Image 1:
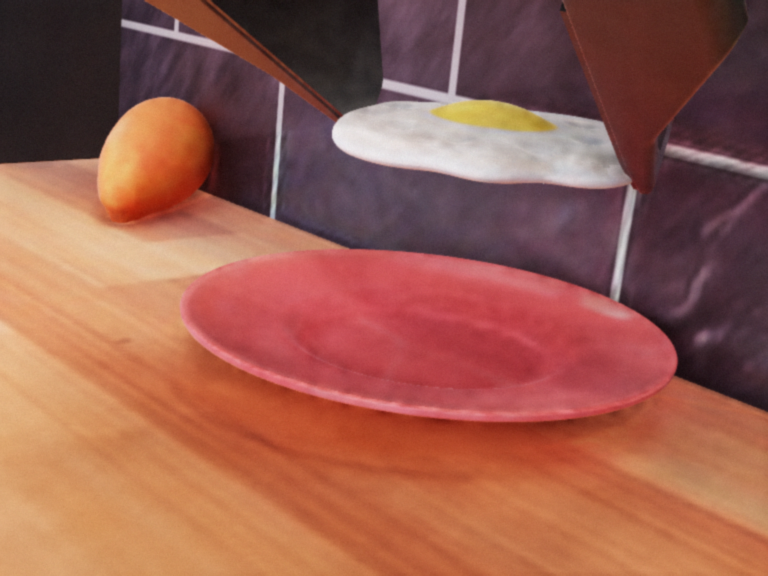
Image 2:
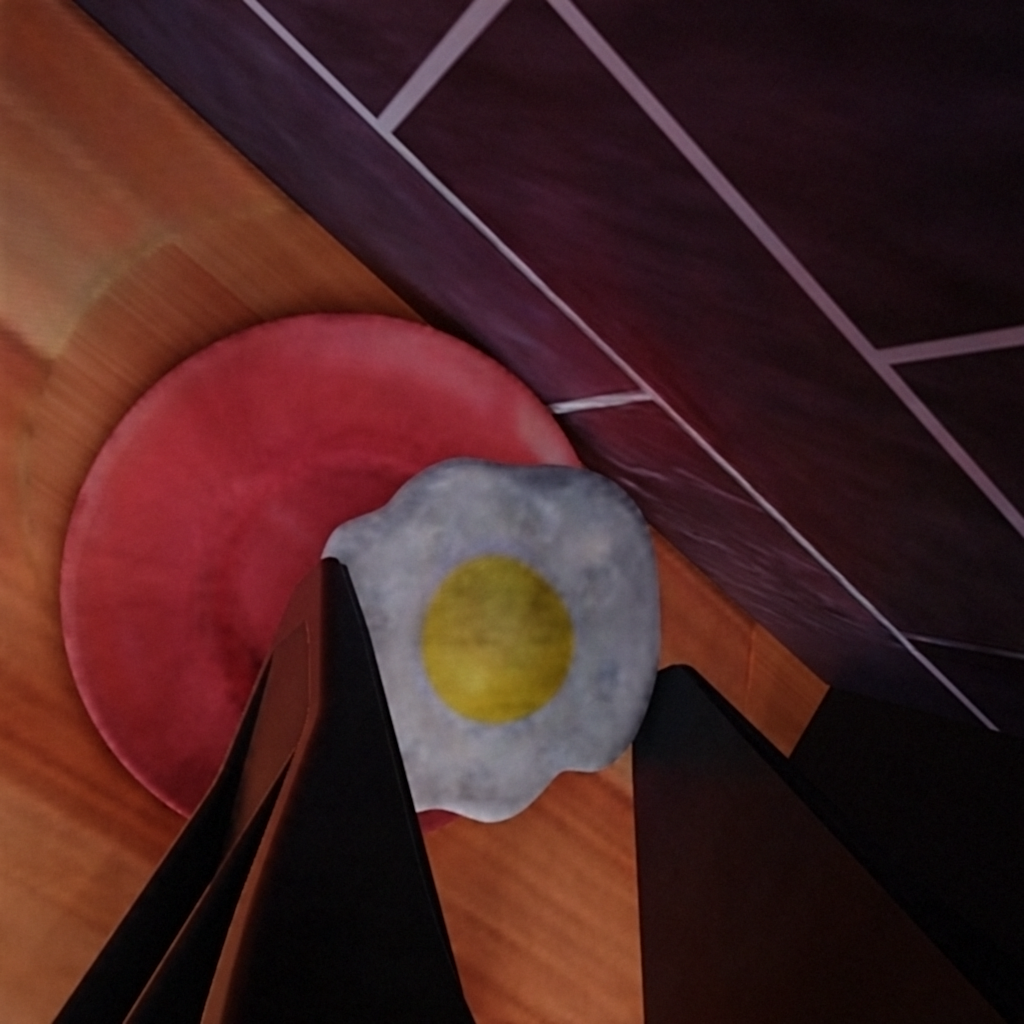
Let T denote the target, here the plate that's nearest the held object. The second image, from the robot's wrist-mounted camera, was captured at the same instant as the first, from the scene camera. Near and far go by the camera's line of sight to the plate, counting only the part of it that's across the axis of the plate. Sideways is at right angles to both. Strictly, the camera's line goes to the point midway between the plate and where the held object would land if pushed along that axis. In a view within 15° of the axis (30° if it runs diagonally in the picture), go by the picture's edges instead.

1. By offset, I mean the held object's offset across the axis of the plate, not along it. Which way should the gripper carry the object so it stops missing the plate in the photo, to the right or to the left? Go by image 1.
It should carry it to the left.

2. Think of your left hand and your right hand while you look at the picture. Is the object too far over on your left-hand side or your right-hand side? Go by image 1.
It's too far over on the right-hand side.

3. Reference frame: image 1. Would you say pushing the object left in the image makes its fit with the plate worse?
No

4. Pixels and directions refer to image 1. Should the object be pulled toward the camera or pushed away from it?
pushed

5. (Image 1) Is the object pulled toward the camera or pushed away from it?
pulled
